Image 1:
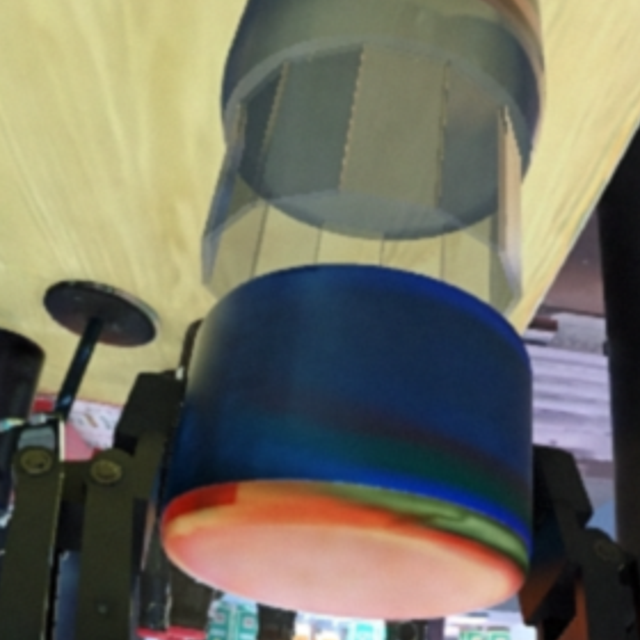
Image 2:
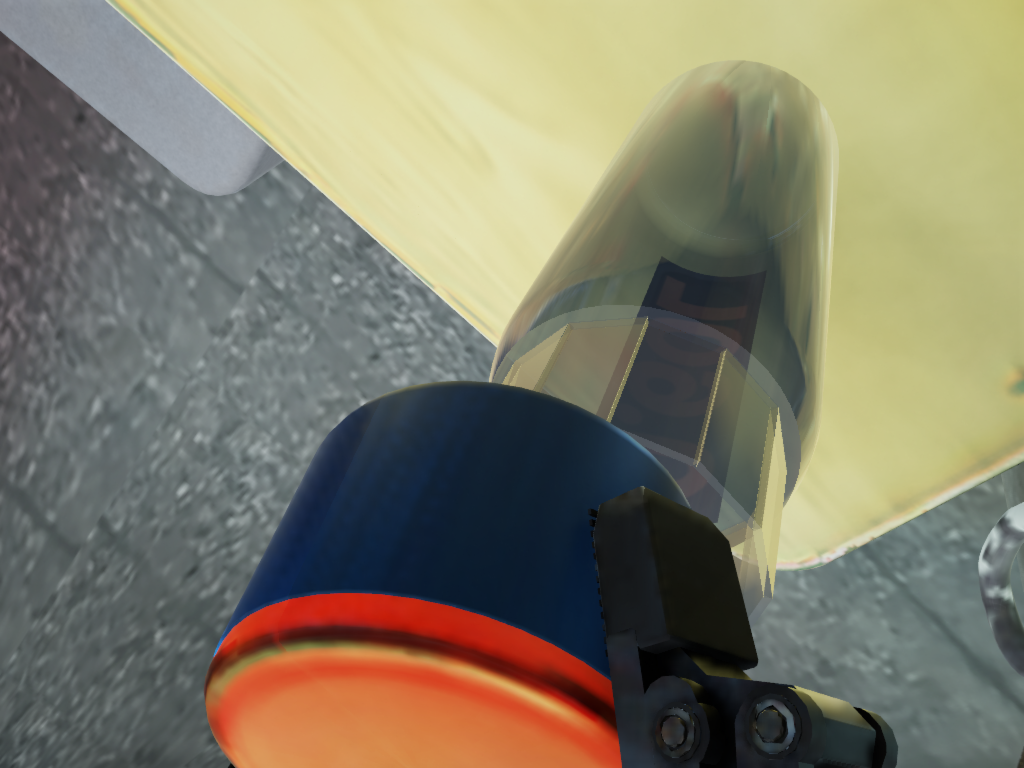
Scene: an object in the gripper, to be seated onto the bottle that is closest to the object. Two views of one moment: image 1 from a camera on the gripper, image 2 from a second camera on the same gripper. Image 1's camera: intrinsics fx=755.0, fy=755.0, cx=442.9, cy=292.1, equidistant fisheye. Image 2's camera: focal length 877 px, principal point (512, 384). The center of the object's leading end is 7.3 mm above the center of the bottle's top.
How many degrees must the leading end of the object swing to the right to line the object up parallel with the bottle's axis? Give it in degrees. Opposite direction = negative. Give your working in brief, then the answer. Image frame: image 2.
Leading end at (500, 534)
30 mm back along its center line: (449, 702)
If it were straight, that would be at (427, 688)
The difference has a component of 25.8 px to the right
At about 7.52 px/mm, that's 25.8 / 7.52 = 3.4 mm
Its tail end leans asin(3.4 / 30) = 7° that way, so its leading end points to the left
Answer: 7

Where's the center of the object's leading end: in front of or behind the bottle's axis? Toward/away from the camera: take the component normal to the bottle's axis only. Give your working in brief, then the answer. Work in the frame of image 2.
Image 2: leading end at (500, 534), bottle at (596, 557)
Image 1: leading end at (362, 369), bottle at (358, 291)
Let g be the gap along the axis, d the offset away from image 2's camera, and s the offset to the right in image 2
s ≈ -15.8 mm
In image 2 it looks 1.7 mm out along the axis: 0.73 g + 0.68 d + 0.05 s = 1.7
In image 1 it looks 14.4 mm out along the axis: 0.87 g - 0.21 d - 0.46 s = 14.4
Solving: g = 7.2 mm, d = -4.1 mm
Answer: in front

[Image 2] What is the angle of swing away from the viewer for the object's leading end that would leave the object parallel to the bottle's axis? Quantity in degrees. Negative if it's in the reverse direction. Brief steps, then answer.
If it were straight, the object would be seen about 48° from end-on
It's seen about 51° from end-on
Its tail end leans 51 - 48 = 3° away from the viewer, so its leading end points toward the viewer
Answer: 3

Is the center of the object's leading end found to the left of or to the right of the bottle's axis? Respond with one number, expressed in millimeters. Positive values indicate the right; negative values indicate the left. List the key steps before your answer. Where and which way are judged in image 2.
Leading end at (500, 534), bottle at (596, 557)
Gap along the axis ≈ 7.3 mm
Pushed straight on, it lands at (514, 504)
Its miss has a component of 95.5 px to the left
Scale that way ≈ 6.06 px/mm
Offset = 95.5 / 6.06 = 15.8 mm
Answer: -15.8
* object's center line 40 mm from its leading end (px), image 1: (342, 576)
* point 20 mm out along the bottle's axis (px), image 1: (345, 398)
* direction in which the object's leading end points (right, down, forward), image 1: [0.03, -0.79, 0.61]
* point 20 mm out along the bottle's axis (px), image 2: (564, 652)
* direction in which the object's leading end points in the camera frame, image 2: [0.22, -0.62, 0.75]
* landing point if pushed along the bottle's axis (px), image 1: (366, 335)
